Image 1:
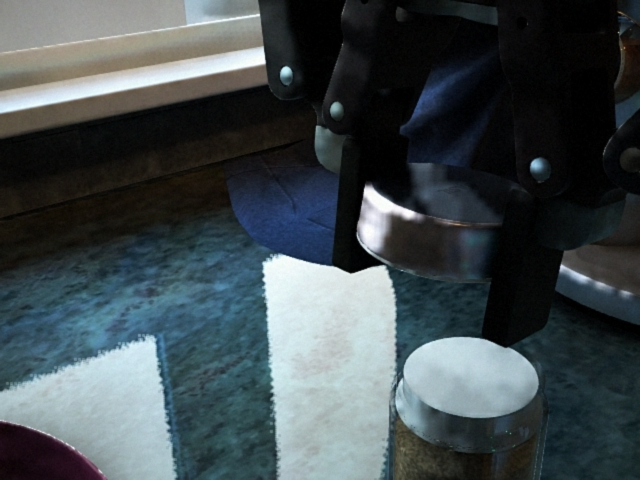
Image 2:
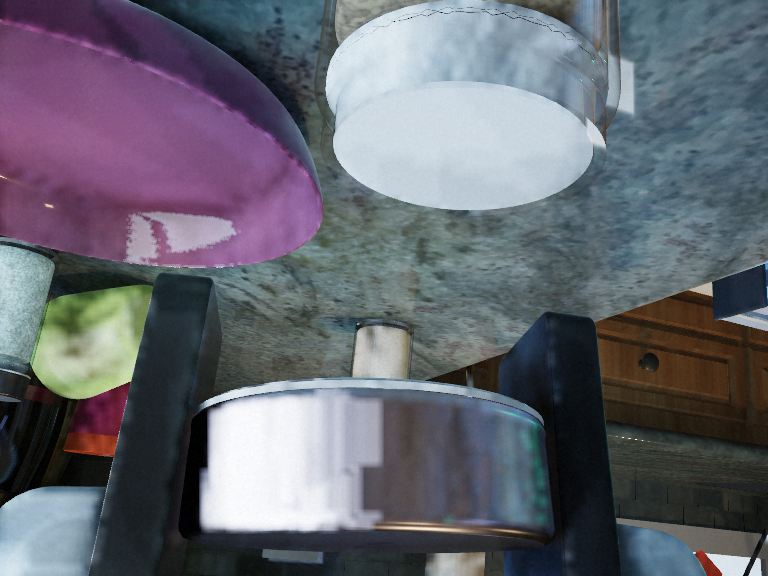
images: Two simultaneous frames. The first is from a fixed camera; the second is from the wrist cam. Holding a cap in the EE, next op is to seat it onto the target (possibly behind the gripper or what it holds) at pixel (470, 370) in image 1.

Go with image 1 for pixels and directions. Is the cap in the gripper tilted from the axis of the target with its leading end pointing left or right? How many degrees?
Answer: left, 7 deg
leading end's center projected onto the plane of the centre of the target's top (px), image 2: (395,165)
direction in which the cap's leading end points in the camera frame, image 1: [-0.10, 0.91, 0.41]
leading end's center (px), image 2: (368,425)
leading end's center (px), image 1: (442,243)
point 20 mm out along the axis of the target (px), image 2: (449,297)
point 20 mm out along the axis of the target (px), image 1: (474,308)
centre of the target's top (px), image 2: (459,163)

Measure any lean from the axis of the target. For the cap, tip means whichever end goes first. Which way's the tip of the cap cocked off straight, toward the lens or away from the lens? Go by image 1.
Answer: Toward

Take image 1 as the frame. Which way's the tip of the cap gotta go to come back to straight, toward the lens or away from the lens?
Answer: Away

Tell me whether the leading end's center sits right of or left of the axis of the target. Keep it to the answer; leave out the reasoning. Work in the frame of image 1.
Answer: left

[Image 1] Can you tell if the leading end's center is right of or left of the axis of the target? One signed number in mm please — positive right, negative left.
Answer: -9.2
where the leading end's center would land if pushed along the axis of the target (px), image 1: (436,364)

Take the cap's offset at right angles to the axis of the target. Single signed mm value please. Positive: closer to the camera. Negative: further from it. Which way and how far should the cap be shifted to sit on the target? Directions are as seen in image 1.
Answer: 1.9

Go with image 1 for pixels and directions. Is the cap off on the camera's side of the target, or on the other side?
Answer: the other side
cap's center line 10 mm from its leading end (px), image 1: (448,207)

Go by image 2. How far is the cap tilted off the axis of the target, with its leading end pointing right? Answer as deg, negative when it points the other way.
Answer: -5

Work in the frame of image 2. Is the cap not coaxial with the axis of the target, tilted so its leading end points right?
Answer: no
